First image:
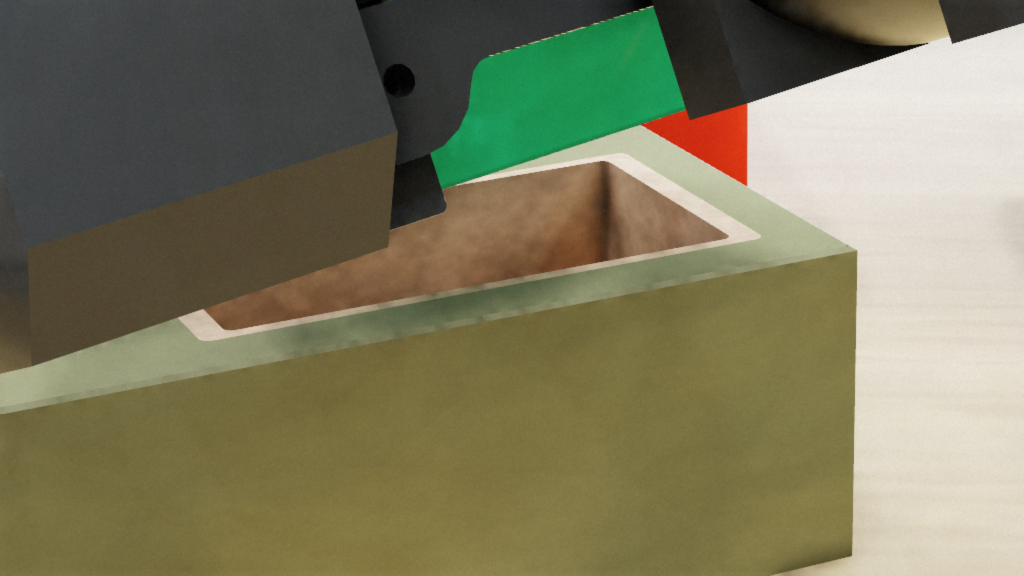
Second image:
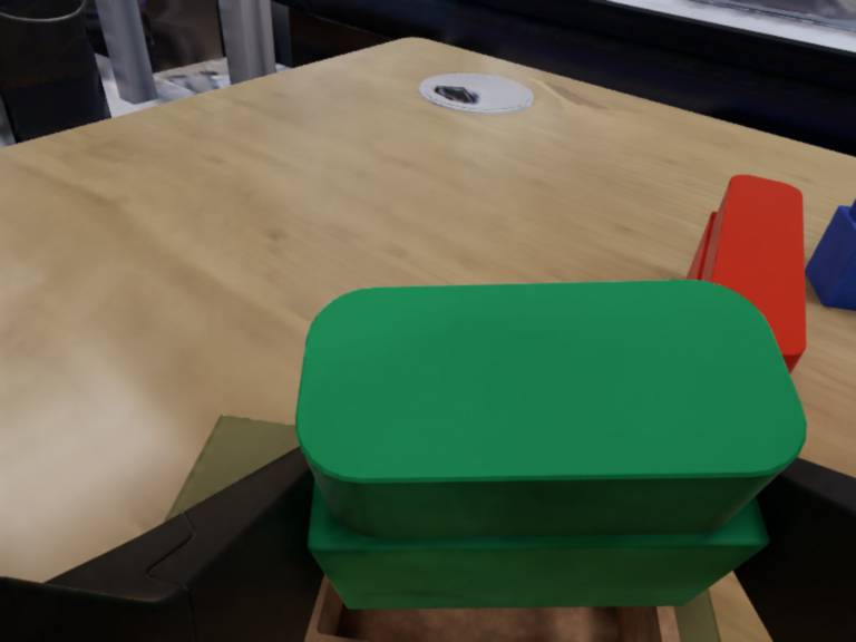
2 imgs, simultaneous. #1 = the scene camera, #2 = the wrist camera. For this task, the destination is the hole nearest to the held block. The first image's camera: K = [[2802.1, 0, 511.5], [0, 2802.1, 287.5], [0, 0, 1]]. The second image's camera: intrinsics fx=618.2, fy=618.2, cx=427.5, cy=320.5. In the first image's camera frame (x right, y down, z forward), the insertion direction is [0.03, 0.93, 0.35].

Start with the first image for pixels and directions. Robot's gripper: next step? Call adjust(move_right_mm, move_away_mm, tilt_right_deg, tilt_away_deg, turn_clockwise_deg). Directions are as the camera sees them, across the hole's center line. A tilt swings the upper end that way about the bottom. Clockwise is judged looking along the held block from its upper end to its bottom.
adjust(-0.2, -1.9, -3, 16, 8)
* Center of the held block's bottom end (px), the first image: (427, 114)
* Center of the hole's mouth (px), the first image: (431, 239)
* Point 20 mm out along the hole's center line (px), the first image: (425, 89)
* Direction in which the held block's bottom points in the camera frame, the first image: [-0.03, 0.80, 0.59]
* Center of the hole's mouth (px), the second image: (493, 572)
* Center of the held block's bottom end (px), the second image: (508, 523)
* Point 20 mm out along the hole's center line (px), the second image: (506, 518)
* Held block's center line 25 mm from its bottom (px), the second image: (519, 474)
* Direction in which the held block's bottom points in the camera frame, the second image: [0.04, 0.59, 0.81]
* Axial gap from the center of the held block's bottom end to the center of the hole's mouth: 16 mm
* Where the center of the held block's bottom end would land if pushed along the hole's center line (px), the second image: (498, 565)
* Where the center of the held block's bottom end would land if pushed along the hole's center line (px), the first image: (432, 234)
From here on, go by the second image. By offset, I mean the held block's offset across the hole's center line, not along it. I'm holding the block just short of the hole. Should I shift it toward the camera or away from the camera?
I should shift it toward the camera.
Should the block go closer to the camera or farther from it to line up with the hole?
Closer
